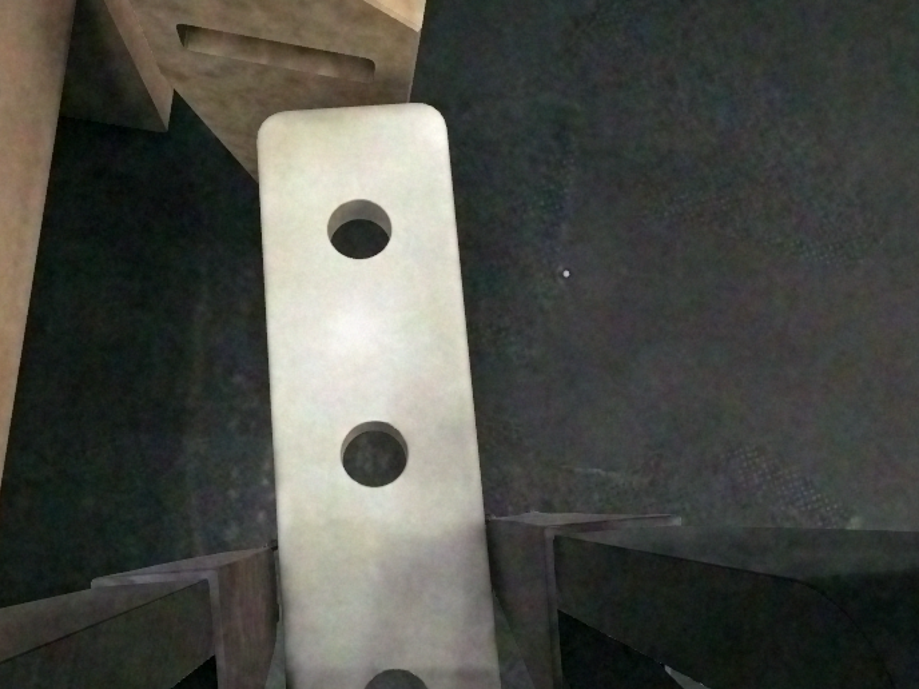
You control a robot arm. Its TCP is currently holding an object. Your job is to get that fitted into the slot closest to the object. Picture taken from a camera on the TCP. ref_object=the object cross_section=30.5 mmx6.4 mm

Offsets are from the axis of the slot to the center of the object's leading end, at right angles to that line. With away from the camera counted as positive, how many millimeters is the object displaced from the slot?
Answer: 1.7 mm
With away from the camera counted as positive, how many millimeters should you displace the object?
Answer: -1.7 mm
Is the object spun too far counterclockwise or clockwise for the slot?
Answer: Counterclockwise
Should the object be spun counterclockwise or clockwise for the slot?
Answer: Clockwise
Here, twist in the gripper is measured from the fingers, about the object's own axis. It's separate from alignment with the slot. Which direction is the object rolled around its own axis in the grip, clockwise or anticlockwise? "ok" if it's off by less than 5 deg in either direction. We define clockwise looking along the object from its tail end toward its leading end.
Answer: ok
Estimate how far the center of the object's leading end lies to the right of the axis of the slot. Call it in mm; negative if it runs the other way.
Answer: 13.1
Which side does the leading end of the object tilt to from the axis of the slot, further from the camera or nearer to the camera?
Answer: further
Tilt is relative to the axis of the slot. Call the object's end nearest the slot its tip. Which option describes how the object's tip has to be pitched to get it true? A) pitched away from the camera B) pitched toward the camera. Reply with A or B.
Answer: B
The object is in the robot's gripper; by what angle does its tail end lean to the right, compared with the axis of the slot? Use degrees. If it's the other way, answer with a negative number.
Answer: 11
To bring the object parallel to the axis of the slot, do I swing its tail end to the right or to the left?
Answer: left
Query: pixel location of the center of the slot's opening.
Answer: (277, 54)
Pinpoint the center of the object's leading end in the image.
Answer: (351, 115)
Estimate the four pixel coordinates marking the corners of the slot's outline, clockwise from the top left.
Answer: (173, 22), (375, 59), (373, 84), (183, 49)
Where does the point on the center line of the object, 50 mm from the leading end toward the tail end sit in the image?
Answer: (374, 410)
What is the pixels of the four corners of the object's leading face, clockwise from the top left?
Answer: (264, 107), (436, 97), (433, 123), (270, 132)
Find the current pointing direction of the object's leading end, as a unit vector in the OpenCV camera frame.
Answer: [-0.08, -0.98, 0.17]
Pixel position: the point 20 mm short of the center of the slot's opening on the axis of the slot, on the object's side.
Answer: (257, 177)
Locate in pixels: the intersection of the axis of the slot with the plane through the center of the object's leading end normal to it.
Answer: (271, 90)
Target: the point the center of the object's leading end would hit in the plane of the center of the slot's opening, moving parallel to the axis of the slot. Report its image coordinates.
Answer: (357, 80)
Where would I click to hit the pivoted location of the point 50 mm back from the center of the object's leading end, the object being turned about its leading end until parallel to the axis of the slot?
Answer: (305, 416)
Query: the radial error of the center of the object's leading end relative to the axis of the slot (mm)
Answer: 13.2 mm
